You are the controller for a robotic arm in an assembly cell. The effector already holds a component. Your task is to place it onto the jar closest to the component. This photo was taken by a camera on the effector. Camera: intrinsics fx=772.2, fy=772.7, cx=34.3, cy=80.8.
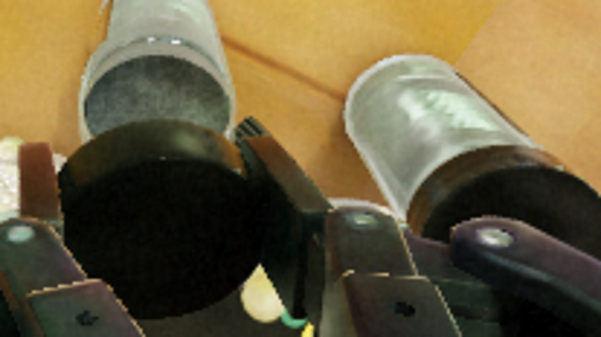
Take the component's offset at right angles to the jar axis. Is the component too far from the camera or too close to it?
Too far from the camera, by 3 mm.
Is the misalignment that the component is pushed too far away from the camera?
Yes
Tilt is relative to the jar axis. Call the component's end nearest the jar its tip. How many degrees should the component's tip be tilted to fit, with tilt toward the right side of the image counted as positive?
9°
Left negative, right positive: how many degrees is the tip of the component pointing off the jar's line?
-9°
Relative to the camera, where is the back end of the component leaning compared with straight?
Away from the camera
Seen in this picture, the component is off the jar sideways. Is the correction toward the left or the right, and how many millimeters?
Toward the right, 1 mm
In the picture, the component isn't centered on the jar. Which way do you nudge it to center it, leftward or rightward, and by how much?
Rightward, 1 mm
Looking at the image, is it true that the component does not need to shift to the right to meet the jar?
No
